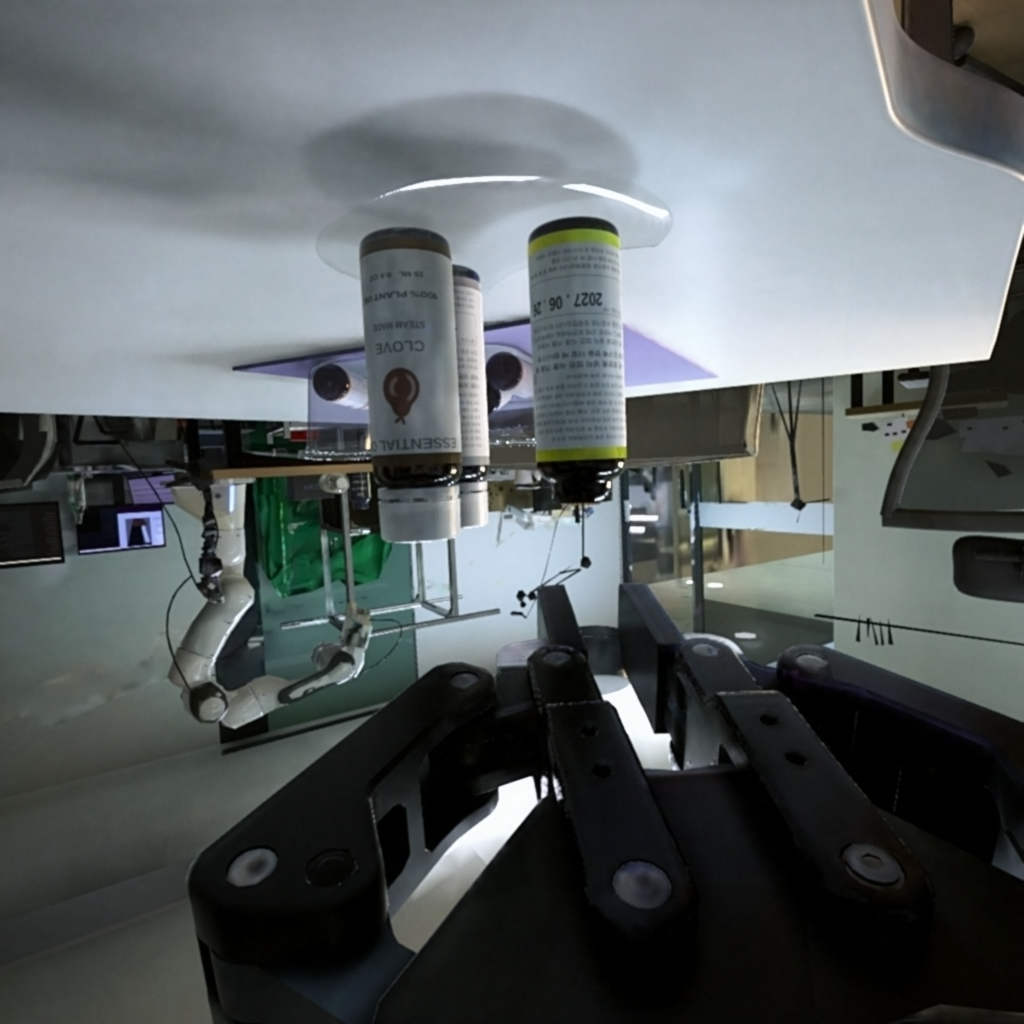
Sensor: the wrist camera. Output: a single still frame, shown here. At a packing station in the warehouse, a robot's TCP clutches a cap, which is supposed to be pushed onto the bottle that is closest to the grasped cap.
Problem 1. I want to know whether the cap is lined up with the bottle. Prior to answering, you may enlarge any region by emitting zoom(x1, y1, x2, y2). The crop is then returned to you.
zoom(450, 420, 740, 710)
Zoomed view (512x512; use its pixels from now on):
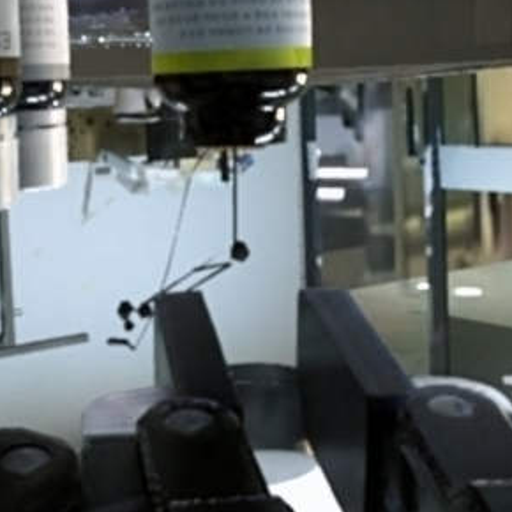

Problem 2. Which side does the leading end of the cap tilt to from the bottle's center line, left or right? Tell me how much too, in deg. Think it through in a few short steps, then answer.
Leading end at x=241, y=385
10 mm back along its center line: x=248, y=447
If it were straight, that would be at x=243, y=446
The difference has a component of 4.7 px right
At about 6.37 px/mm, that's 4.7 / 6.37 = 0.7 mm
Its rear end leans asin(0.7 / 10) = 4° that way, so its leading end points left
So: 4° left

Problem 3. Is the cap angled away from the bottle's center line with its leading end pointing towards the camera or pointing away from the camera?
away

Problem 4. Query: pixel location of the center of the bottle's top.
x=234, y=143

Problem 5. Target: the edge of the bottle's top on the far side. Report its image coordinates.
x=233, y=140

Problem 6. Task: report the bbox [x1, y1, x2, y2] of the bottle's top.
[181, 139, 287, 147]

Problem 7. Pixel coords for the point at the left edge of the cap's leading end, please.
x=174, y=391

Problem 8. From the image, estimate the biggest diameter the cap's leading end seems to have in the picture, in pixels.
135

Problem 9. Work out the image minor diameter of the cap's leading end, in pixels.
45

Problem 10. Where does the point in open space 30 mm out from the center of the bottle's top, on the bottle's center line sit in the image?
x=241, y=338

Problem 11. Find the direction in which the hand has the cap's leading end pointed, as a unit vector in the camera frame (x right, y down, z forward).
[-0.05, -0.86, 0.51]

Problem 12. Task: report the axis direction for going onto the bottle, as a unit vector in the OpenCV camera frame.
[-0.04, -1.00, -0.08]

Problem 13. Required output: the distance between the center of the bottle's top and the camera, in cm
16.9 cm

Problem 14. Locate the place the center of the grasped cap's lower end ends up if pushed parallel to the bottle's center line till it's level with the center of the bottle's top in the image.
x=232, y=140
